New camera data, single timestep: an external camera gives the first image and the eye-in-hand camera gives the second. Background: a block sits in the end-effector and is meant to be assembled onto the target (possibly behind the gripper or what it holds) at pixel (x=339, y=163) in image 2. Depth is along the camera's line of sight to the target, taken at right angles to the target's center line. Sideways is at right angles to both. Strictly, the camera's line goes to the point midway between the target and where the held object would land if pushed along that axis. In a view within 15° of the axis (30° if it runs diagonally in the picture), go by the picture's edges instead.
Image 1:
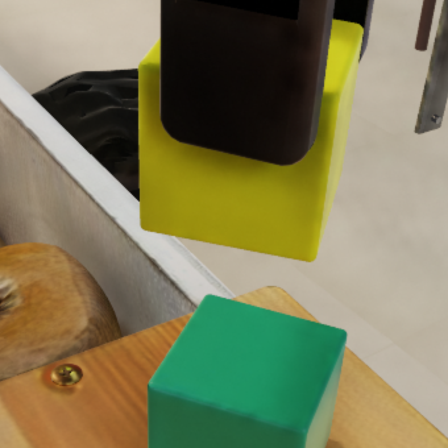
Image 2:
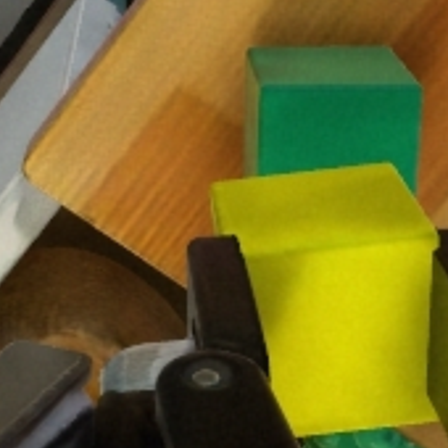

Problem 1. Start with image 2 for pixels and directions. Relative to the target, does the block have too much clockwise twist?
No.
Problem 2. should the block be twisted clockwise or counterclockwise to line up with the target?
clockwise
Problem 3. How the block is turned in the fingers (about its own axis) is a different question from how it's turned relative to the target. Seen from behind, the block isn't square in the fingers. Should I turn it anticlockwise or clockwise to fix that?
clockwise
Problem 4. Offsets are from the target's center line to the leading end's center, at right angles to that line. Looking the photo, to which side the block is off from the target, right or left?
Left
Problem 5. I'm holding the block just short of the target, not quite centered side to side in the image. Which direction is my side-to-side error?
Leftward.
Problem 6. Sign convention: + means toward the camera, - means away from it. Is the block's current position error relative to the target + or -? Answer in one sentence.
The error is -.
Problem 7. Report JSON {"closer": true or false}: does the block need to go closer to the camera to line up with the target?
{"closer": true}
